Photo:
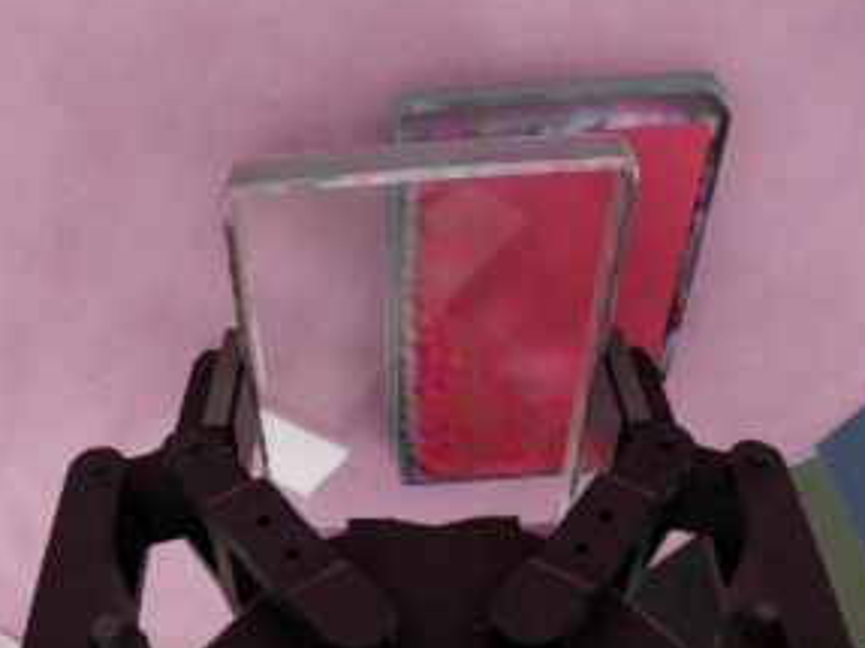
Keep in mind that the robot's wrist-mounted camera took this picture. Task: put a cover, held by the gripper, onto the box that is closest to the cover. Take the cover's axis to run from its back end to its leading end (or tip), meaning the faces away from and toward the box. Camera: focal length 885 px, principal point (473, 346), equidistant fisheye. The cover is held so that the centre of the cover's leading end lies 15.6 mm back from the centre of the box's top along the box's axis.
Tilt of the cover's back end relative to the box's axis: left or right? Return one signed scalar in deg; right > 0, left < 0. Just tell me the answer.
-3
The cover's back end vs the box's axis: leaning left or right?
Left
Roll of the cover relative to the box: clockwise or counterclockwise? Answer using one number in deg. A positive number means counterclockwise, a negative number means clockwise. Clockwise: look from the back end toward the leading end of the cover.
0
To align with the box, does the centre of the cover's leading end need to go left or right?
Right
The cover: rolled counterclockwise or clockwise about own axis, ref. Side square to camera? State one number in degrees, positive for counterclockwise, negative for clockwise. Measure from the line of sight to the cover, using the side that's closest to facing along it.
-2
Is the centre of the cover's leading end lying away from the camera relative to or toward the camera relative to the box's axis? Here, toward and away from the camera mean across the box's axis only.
Toward
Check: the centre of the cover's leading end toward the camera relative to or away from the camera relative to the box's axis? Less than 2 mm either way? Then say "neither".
Toward
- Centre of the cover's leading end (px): (421, 371)
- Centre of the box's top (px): (543, 328)
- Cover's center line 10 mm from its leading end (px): (422, 402)
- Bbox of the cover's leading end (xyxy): [216, 134, 631, 531]
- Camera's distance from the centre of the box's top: 22.5 cm
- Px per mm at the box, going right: 3.9
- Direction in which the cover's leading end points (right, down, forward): [-0.07, -0.68, 0.73]
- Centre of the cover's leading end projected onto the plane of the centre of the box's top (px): (416, 327)
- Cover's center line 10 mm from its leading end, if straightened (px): (425, 402)
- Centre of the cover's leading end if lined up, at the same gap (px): (555, 370)
